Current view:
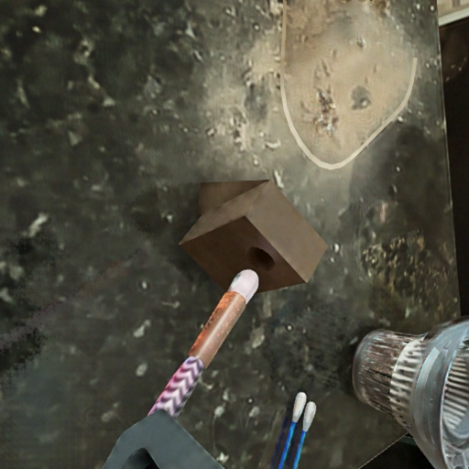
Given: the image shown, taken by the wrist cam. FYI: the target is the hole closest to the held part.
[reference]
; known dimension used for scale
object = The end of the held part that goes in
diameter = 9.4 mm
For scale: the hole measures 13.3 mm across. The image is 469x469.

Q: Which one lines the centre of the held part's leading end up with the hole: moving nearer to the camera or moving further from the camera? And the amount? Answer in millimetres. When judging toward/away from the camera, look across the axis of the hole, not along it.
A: Nearer, 4 mm
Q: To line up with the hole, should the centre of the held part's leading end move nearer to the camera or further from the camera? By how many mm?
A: Nearer, 4 mm
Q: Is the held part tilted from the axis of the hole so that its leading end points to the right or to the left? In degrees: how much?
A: Left, 1 degree
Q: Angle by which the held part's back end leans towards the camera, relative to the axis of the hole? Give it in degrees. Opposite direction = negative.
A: +11
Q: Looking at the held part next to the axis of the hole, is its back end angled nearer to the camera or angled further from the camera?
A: Nearer
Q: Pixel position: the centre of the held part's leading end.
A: (252,273)
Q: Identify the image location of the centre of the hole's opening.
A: (260,259)
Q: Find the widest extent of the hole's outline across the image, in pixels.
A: 34 px
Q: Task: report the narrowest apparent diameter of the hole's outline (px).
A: 18 px
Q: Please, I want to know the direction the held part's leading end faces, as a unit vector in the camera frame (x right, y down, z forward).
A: [0.42, -0.58, 0.70]
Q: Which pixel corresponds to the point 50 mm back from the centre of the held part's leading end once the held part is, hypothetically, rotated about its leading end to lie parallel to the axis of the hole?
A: (182,379)
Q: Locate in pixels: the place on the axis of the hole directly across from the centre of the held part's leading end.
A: (254,267)
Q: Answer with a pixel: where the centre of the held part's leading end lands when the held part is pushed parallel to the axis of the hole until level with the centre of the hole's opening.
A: (257,264)
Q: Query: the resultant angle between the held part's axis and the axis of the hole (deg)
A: 11 degrees
